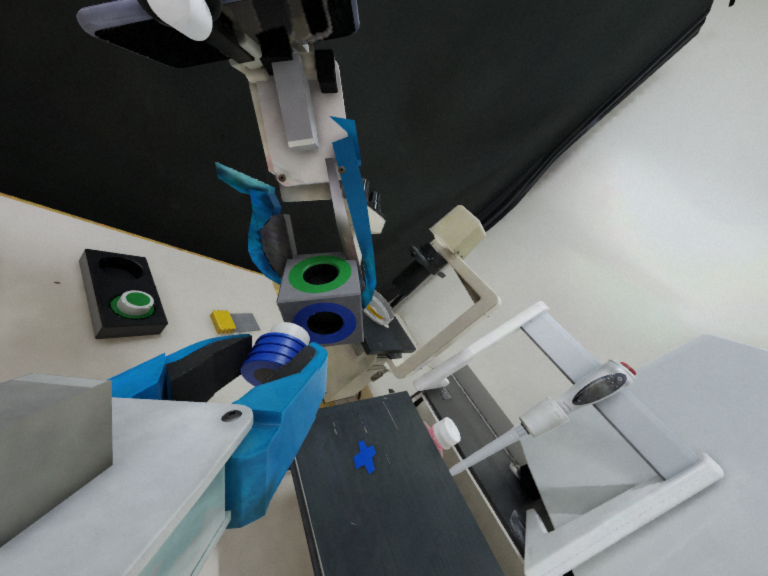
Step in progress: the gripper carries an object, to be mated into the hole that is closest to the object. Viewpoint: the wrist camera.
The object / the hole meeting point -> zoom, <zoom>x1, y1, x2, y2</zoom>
<zoom>160, 210, 370, 420</zoom>
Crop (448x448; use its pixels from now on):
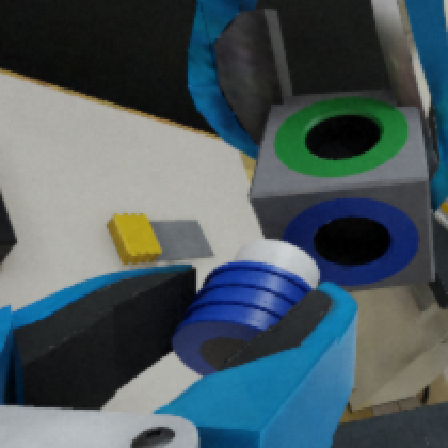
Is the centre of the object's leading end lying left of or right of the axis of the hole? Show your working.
Leading end at (278, 266), hole at (352, 245)
Gap along the axis ≈ 16.9 mm
Pushed straight in, it lands at (283, 233)
Its miss has a component of 69.5 px left
Scale that way ≈ 2.46 px/mm
Offset = 69.5 / 2.46 = 28.3 mm
Answer: Left
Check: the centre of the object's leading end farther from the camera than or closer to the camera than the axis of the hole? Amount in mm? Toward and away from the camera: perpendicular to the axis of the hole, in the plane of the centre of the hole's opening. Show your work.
Leading end at (278, 266), hole at (352, 245)
Gap along the axis ≈ 16.9 mm
Pushed straight in, it lands at (283, 233)
Its miss has a component of 8.8 px closer to the camera
Scale that way ≈ 1.57 px/mm
Offset = 8.8 / 1.57 = 5.6 mm
Answer: Closer, 5.6 mm
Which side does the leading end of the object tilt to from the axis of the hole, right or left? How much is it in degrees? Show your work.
Leading end at (278, 266)
30 mm back along its center line: (248, 334)
If it were straight, that would be at (268, 335)
The difference has a component of 20.7 px left
At about 3.13 px/mm, that's 20.7 / 3.13 = 6.6 mm
Its rear end leans asin(6.6 / 30) = 13° that way, so its leading end points right
Answer: Right, 13°
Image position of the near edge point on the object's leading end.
(279, 239)
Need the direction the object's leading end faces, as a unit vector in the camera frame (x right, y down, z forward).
[0.05, -0.62, 0.78]
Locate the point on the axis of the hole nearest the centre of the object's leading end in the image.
(352, 276)
